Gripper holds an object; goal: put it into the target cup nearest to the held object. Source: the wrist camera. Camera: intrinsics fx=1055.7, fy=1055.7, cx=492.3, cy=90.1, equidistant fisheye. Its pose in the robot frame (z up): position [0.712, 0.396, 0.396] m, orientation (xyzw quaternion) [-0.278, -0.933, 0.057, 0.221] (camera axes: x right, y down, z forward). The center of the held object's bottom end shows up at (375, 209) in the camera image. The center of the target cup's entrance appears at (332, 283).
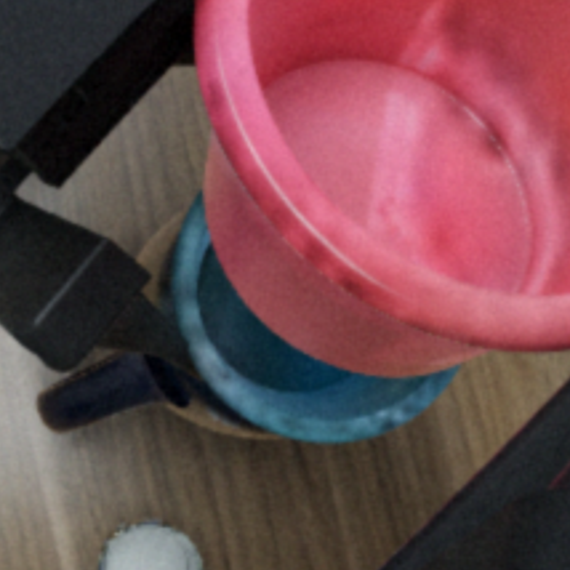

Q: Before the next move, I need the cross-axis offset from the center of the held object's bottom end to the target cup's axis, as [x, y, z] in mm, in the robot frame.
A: [-9.8, 13.7, 0.0]
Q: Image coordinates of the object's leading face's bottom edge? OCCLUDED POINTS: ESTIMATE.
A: (390, 379)
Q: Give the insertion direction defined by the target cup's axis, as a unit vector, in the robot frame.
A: [0.00, 0.00, -1.00]
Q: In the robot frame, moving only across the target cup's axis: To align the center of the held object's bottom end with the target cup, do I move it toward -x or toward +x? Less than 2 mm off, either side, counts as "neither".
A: -x
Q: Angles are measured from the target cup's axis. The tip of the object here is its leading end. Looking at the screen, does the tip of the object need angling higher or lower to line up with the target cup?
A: Higher
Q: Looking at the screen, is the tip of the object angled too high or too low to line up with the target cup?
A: Too low
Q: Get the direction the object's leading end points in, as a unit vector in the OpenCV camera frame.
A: [-0.41, 0.49, 0.77]
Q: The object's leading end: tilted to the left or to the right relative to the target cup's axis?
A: left
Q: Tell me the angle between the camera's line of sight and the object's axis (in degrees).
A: 30.7°
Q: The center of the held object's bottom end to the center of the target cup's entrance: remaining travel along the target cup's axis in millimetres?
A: Can't tell exactly when looking along the axis: probably 77 to 103 mm. A look from the side would settle it.
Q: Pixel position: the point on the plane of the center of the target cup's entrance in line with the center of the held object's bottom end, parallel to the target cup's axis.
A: (266, 257)
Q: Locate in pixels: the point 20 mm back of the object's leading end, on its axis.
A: (422, 150)
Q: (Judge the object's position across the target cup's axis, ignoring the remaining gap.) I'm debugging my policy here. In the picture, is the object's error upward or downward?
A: Upward
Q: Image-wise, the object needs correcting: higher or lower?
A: Lower
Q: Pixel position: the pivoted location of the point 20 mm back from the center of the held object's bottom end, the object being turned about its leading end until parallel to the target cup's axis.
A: (417, 191)
